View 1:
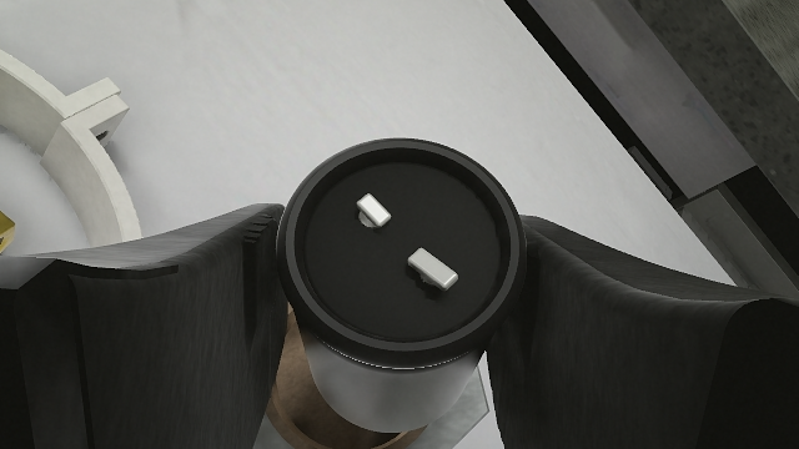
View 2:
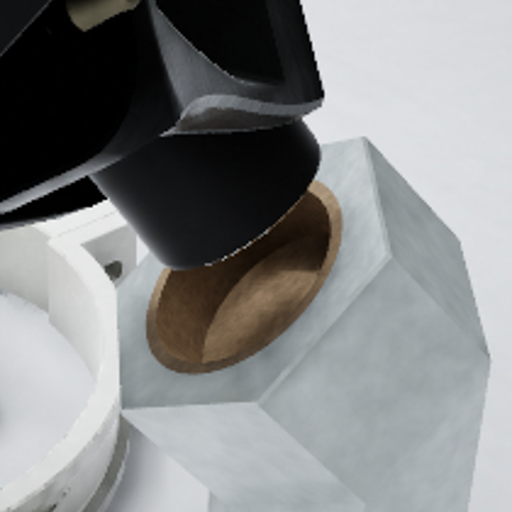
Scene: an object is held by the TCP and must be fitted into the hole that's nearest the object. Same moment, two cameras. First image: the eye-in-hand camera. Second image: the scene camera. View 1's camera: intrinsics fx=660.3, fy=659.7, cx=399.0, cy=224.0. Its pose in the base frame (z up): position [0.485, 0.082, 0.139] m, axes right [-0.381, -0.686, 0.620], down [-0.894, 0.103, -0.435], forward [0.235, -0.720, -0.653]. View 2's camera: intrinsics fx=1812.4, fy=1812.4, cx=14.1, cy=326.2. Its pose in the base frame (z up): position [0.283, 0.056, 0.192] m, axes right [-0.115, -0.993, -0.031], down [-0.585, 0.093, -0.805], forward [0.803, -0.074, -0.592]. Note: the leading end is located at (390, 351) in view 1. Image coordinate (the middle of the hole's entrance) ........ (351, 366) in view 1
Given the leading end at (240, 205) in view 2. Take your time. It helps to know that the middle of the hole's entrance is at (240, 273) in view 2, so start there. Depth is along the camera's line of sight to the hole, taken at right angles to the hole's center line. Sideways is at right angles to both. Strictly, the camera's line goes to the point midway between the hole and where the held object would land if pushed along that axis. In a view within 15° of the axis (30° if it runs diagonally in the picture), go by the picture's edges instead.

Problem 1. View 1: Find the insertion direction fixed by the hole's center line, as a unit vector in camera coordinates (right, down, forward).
[-0.04, 0.27, 0.96]
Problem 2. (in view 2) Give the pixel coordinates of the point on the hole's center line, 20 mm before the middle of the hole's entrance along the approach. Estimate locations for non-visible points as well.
(155, 190)
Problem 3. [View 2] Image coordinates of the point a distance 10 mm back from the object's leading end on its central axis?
(200, 152)
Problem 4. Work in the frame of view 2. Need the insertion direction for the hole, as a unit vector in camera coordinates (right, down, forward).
[0.66, 0.56, 0.50]
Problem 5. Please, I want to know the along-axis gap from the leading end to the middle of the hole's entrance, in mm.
9.8
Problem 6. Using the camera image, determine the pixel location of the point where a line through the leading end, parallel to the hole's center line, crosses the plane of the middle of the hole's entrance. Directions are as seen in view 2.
(281, 246)
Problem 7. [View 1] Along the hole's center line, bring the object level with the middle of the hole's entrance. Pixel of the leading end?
(389, 355)
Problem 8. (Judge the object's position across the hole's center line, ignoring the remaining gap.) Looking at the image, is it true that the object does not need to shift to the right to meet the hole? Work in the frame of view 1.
Yes
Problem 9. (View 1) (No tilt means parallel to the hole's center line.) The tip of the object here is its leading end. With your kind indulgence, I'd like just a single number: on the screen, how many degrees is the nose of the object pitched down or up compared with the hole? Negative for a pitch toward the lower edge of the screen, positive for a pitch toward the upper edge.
-12°
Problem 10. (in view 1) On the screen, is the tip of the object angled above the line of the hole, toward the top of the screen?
No
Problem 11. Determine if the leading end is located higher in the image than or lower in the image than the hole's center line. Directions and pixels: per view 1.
Higher
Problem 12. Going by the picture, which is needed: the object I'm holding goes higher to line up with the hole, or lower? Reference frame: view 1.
lower
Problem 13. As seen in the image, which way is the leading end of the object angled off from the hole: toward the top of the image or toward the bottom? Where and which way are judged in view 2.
bottom
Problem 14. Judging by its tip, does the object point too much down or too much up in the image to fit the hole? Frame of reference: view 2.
down
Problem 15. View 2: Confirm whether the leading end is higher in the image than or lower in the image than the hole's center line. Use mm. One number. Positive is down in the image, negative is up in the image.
-6.8
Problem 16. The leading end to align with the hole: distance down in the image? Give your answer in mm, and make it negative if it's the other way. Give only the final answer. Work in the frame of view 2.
6.8
